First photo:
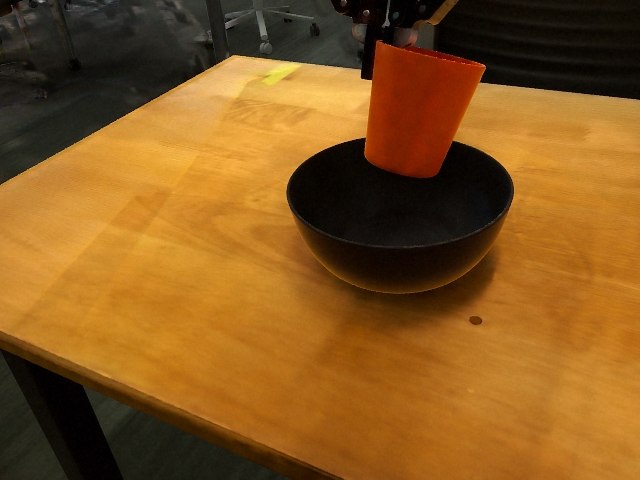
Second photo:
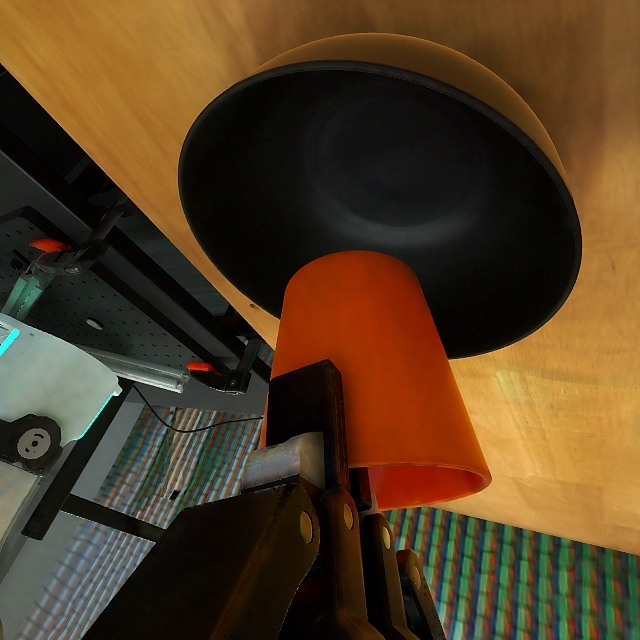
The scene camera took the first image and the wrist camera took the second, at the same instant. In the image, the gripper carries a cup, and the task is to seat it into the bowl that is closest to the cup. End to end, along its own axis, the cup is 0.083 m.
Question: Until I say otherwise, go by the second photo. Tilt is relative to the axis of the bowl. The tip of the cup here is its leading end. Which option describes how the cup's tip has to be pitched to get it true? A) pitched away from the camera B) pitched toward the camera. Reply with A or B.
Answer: B

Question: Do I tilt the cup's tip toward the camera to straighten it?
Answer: Yes.
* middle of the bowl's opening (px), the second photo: (358, 261)
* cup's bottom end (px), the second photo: (351, 289)
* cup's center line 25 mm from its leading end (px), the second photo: (355, 339)
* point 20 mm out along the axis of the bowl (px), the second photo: (345, 296)
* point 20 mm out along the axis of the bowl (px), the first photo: (397, 159)
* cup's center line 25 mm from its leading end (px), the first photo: (408, 134)
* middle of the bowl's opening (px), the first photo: (397, 182)
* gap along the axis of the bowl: 14.2 mm
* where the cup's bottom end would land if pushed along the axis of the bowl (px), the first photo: (400, 182)

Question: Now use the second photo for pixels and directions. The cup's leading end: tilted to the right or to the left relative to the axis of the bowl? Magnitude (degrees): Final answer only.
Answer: left, 20 degrees

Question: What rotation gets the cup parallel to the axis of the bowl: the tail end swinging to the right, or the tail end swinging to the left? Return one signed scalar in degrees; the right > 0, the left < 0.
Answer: -20
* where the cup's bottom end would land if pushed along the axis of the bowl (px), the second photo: (359, 264)

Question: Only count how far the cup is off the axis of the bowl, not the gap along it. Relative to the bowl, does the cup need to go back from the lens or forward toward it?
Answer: Forward toward the lens, 1.7 mm.

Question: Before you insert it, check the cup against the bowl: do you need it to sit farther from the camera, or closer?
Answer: Closer
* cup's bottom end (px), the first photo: (400, 166)
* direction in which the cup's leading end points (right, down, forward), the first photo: [-0.21, 0.90, 0.37]
